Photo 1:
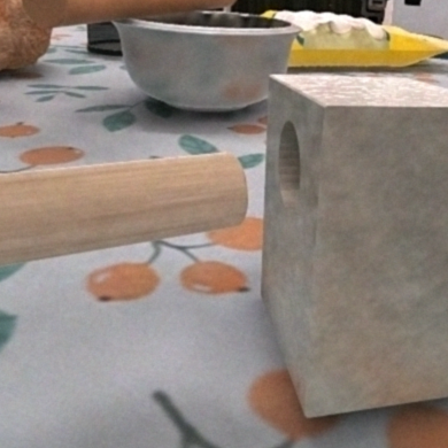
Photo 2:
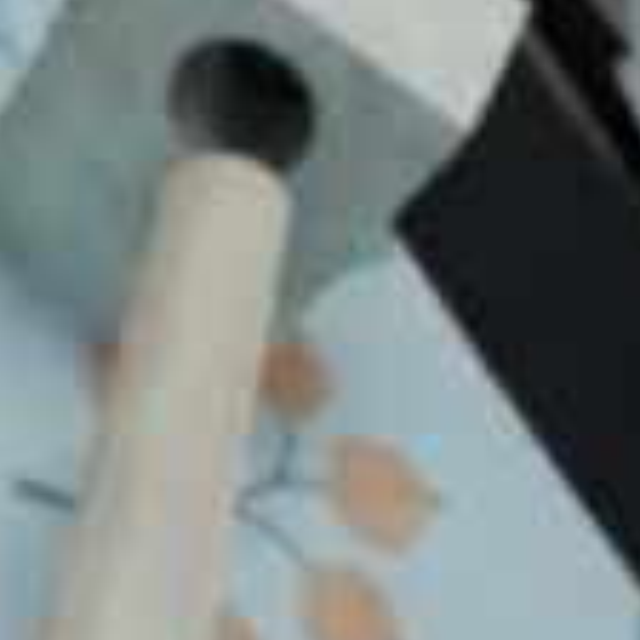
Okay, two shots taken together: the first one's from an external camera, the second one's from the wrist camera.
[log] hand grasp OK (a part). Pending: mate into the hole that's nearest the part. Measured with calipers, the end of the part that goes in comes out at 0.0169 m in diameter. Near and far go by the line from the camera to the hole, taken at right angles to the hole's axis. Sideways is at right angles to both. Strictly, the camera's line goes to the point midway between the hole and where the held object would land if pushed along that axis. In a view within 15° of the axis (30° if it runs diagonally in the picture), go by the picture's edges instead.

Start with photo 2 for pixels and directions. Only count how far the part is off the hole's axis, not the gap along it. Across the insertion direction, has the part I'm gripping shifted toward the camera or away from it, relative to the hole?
It has shifted away from the camera.
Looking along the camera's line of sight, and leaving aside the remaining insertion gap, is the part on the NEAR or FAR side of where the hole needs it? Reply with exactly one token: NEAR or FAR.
FAR
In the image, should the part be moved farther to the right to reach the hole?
No
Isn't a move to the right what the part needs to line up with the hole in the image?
No
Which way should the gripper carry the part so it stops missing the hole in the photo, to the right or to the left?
It should carry it to the left.
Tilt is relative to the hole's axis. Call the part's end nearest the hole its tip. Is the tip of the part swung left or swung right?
It's swung left.
